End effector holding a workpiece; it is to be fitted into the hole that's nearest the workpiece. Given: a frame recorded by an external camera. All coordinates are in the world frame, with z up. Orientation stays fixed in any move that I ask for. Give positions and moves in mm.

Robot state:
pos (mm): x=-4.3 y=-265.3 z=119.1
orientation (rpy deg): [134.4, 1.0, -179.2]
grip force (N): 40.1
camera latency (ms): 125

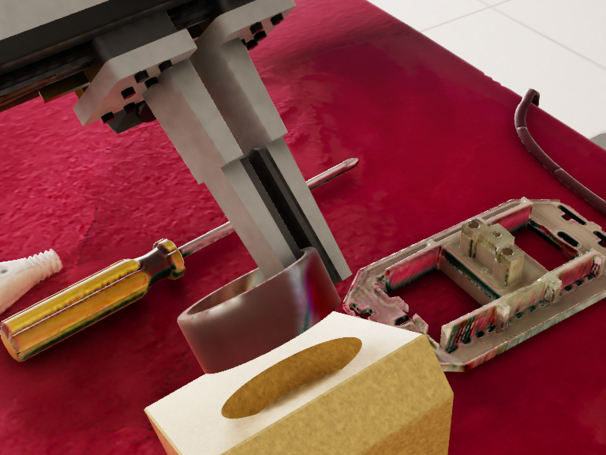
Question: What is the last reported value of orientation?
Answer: [134.4, 1.0, -179.2]
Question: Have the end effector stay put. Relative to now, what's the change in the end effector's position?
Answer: x=0.0 y=0.0 z=0.0
